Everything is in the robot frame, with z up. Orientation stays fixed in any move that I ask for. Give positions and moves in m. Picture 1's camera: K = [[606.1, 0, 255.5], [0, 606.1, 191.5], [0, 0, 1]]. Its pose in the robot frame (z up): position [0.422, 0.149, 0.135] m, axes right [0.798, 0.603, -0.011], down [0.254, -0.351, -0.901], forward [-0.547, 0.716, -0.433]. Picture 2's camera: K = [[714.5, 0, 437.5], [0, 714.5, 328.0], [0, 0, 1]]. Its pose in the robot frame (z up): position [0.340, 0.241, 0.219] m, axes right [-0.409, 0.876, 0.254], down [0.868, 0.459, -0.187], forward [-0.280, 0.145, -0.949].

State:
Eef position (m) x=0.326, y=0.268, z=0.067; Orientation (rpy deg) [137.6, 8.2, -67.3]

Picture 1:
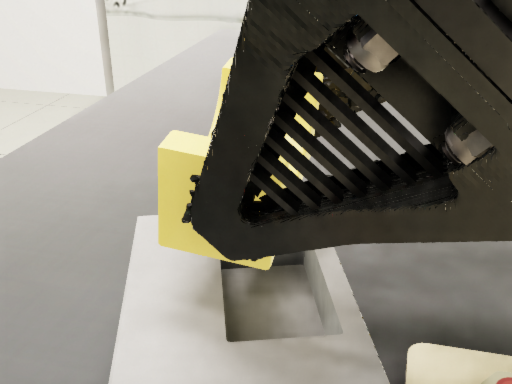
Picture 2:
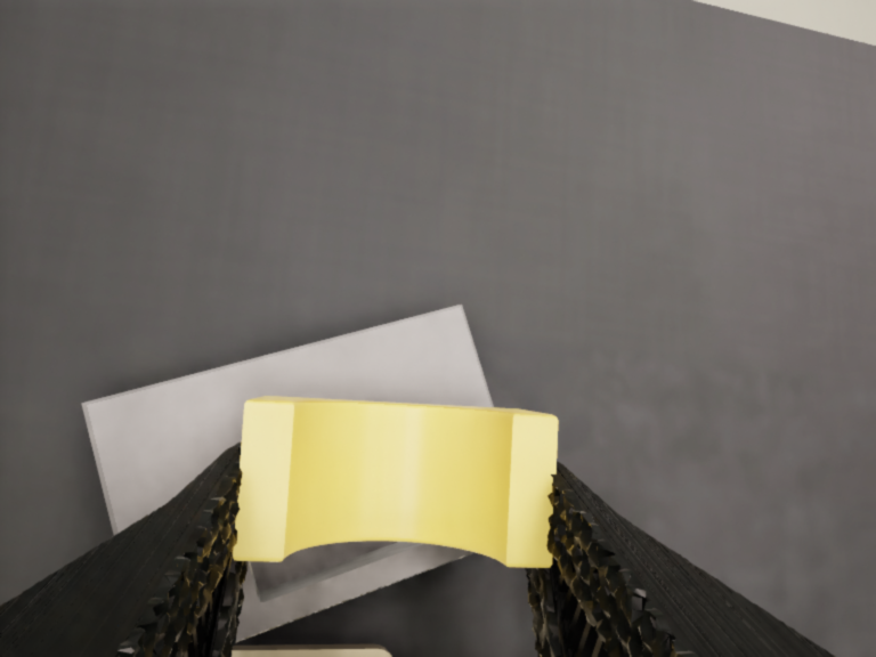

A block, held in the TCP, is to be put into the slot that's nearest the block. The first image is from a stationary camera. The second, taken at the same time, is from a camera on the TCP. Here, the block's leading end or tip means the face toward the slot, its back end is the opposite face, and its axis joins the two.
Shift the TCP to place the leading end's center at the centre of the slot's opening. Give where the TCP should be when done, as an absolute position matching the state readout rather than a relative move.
x=0.335, y=0.269, z=0.044
